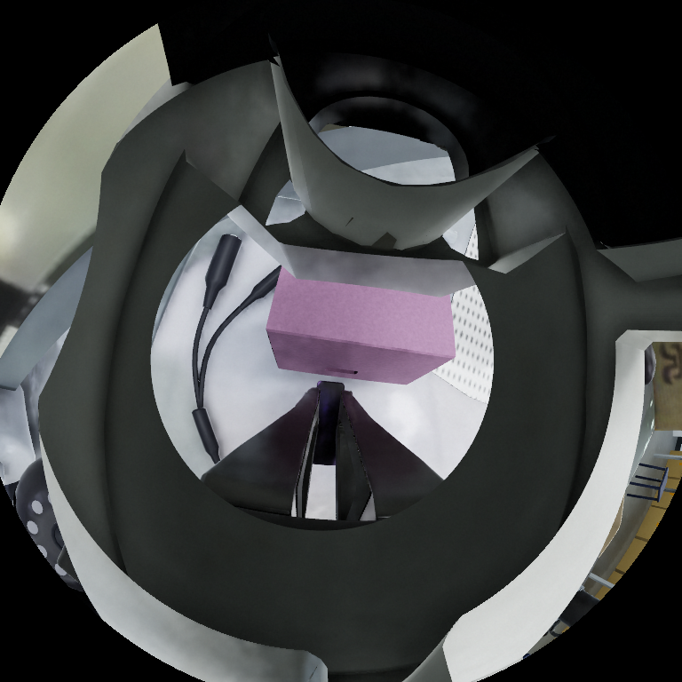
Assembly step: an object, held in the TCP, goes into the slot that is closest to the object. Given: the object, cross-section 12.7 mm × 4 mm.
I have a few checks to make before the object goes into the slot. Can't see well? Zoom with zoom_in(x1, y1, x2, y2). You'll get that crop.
zoom_in(260, 350, 400, 490)
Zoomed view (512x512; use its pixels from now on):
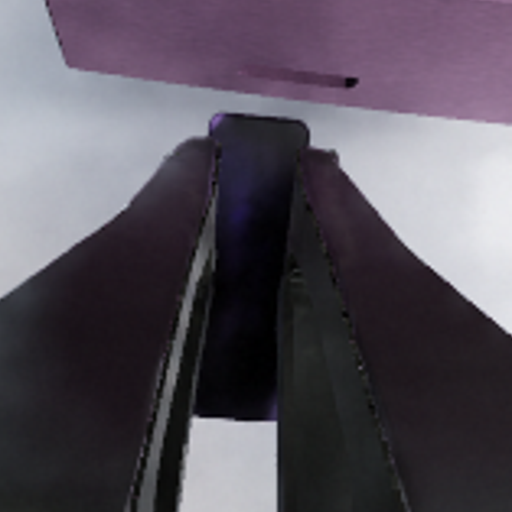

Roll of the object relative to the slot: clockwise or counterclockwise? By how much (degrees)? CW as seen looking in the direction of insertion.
Counterclockwise, 2.5 degrees

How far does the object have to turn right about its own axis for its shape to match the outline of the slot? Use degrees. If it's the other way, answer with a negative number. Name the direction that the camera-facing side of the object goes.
+2.5

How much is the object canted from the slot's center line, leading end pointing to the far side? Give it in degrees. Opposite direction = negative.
-9.3

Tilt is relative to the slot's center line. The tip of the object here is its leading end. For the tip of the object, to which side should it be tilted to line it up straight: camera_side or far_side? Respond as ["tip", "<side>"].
["tip", "far_side"]

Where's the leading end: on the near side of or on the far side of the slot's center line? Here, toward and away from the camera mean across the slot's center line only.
Far side

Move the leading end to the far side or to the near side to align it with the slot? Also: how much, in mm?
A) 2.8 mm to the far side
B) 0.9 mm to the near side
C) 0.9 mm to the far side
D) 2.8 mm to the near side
D
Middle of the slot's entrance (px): (298, 76)
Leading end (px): (260, 115)
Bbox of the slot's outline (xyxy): [238, 62, 361, 90]
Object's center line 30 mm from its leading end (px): (238, 351)
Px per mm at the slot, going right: 8.1
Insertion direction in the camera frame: [0.10, -0.92, 0.38]
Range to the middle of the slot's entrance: 11.5 cm
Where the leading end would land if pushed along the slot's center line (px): (264, 79)
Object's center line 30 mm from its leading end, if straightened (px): (234, 355)
